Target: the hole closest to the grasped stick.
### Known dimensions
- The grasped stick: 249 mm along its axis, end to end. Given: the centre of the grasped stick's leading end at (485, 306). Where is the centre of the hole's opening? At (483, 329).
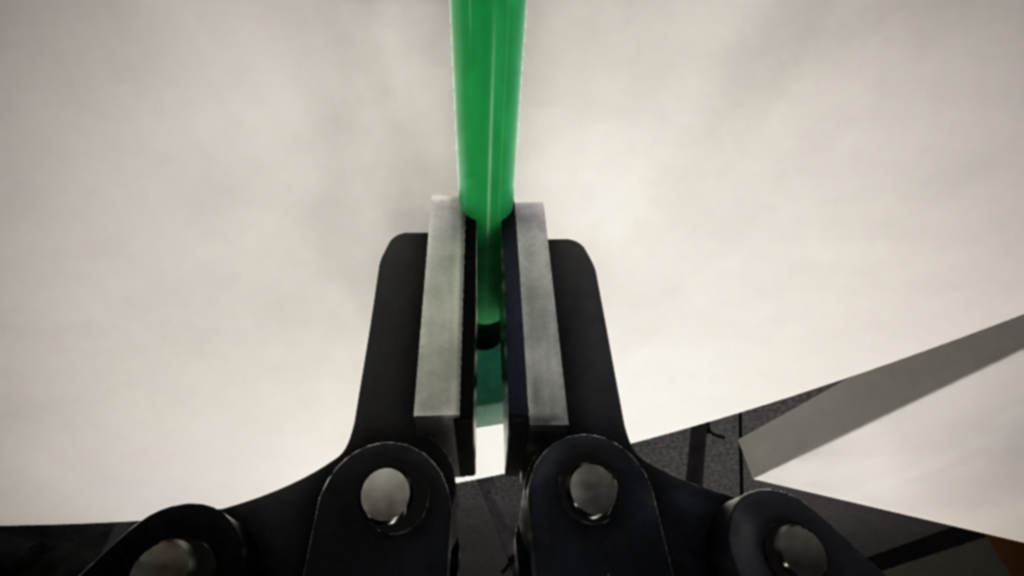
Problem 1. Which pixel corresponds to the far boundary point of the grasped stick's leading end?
(485, 290)

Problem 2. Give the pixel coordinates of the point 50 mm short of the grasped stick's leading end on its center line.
(493, 44)

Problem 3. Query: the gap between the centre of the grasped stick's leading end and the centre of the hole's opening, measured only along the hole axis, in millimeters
22.9 mm

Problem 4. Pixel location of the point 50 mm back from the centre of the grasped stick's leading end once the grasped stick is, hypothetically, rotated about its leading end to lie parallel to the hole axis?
(490, 134)

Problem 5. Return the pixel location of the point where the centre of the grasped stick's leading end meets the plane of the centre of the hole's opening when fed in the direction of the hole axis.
(484, 339)

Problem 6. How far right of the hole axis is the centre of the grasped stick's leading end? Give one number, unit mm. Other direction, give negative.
0.4

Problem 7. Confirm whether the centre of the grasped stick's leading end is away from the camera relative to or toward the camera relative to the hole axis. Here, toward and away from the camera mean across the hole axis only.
toward

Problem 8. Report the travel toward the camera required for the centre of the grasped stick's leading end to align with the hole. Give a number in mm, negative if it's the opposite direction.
-2.5

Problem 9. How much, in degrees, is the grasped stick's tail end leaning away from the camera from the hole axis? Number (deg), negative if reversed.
16.0

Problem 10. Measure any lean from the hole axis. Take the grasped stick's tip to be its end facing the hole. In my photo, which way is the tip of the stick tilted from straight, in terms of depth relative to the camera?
Toward the camera

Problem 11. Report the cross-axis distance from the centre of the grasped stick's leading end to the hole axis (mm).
2.5 mm
